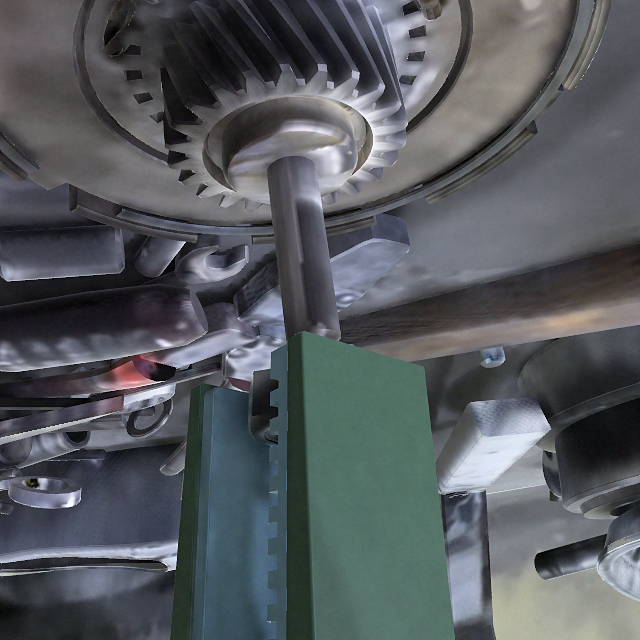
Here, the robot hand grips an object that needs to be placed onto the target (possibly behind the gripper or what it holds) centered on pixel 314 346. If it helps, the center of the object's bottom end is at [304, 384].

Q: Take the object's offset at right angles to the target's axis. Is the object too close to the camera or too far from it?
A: Too close

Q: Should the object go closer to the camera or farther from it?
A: Farther

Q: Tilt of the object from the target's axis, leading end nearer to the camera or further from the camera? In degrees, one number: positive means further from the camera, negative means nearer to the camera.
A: 2

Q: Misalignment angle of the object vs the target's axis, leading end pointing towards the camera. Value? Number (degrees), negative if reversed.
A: -2

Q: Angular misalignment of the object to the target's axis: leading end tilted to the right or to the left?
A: Right

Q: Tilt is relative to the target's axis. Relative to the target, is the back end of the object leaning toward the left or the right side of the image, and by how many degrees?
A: Toward the left side, 7 degrees

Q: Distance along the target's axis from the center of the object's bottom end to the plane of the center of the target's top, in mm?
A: 6.9 mm

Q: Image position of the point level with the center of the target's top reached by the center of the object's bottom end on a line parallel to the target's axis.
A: [299, 344]

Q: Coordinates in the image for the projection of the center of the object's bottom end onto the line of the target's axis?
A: [319, 385]
